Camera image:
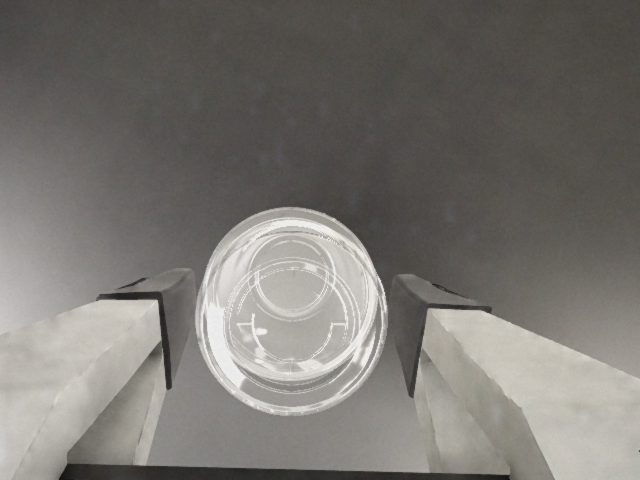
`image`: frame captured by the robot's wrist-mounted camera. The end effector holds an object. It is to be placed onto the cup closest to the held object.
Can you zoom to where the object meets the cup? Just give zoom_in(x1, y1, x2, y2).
zoom_in(120, 120, 480, 480)
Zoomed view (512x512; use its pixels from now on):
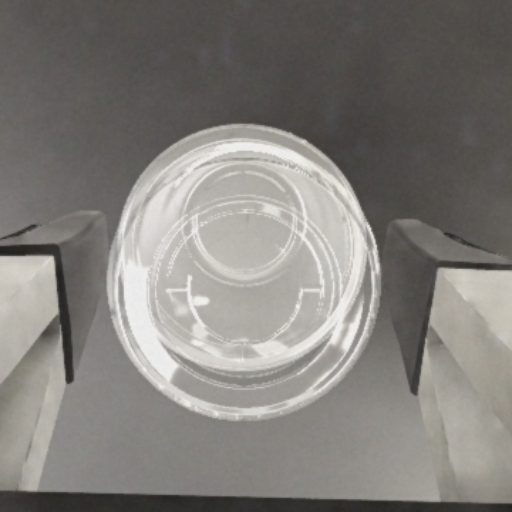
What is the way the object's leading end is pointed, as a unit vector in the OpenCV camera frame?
[-0.03, -0.07, 1.00]
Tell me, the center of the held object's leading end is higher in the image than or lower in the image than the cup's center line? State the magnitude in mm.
lower, 5.3 mm
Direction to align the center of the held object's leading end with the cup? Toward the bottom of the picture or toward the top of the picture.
up
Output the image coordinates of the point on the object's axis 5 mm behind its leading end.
(244, 288)
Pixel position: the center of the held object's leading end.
(244, 282)
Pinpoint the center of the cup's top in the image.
(242, 249)
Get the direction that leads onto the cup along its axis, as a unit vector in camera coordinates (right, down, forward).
[-0.03, -0.08, 1.00]
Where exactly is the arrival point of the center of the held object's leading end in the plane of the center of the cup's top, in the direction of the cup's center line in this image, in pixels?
(244, 279)
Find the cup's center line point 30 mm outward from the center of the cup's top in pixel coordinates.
(240, 283)
